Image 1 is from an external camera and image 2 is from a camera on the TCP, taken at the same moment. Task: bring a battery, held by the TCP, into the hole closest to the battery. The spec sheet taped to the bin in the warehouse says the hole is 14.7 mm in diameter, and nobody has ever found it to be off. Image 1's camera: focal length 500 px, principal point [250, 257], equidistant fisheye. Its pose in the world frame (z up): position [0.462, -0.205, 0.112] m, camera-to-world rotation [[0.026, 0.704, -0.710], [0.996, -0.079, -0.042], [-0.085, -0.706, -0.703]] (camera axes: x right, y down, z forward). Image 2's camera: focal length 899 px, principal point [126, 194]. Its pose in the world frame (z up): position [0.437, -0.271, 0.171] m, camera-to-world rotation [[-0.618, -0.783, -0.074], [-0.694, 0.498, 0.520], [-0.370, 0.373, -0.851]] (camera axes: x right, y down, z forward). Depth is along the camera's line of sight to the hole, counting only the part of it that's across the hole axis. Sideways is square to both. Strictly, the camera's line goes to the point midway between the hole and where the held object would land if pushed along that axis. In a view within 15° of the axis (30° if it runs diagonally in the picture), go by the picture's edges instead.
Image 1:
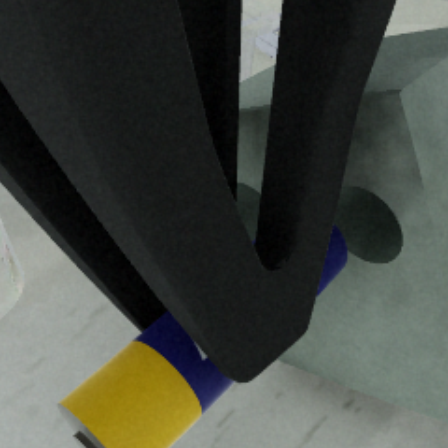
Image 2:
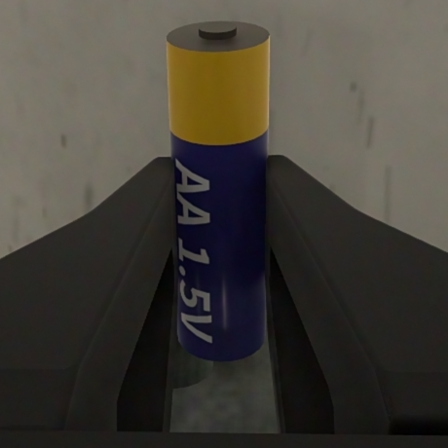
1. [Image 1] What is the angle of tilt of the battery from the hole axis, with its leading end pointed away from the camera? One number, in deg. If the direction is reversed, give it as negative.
+6
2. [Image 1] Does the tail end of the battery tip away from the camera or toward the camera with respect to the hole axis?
Toward
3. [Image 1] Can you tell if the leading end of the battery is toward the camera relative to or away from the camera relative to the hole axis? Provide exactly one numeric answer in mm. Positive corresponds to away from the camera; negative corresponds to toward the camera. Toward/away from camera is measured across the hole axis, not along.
+7.9
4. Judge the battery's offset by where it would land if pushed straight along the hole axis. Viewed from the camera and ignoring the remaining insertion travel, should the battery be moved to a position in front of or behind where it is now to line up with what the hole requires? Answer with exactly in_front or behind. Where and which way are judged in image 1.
in_front
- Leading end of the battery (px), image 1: [314, 241]
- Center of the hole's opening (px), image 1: [363, 226]
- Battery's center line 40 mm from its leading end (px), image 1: [140, 402]
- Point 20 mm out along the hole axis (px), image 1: [284, 302]
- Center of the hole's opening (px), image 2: [165, 359]
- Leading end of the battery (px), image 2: [221, 336]
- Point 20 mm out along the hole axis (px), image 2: [172, 245]
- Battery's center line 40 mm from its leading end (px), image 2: [218, 95]
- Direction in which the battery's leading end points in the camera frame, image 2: [0.06, 0.89, 0.45]
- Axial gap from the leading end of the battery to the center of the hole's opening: 3.4 mm
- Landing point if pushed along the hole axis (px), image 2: [219, 354]
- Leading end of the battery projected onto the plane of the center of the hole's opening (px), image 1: [325, 230]
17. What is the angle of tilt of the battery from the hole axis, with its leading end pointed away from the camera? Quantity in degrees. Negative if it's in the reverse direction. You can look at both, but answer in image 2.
+3
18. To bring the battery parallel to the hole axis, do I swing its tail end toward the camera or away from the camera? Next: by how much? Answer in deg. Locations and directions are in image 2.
Away, 3°
